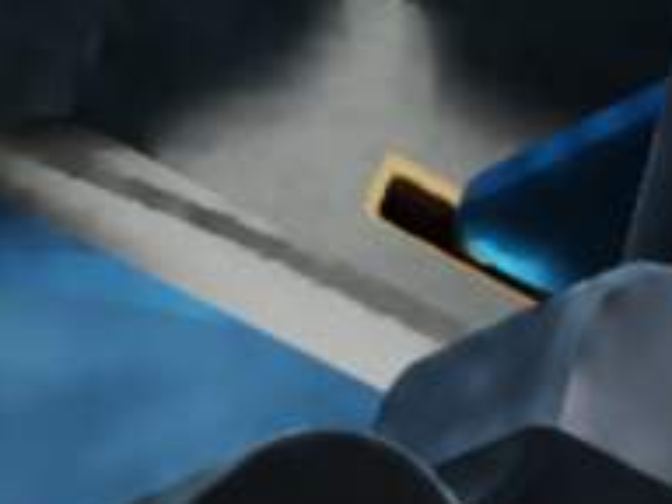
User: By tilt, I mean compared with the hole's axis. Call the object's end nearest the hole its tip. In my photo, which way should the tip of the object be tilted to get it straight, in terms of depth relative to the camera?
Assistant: Away from the camera
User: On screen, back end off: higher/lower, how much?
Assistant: Higher, 14°
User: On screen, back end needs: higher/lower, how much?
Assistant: Lower, 14°
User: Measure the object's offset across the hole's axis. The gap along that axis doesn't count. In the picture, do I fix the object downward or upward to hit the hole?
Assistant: Fix it upward in the picture.
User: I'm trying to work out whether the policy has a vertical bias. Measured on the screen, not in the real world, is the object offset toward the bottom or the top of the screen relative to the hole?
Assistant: Bottom
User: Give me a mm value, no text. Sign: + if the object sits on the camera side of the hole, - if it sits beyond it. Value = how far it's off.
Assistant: 5.2
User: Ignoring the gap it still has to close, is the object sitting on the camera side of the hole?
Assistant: Yes
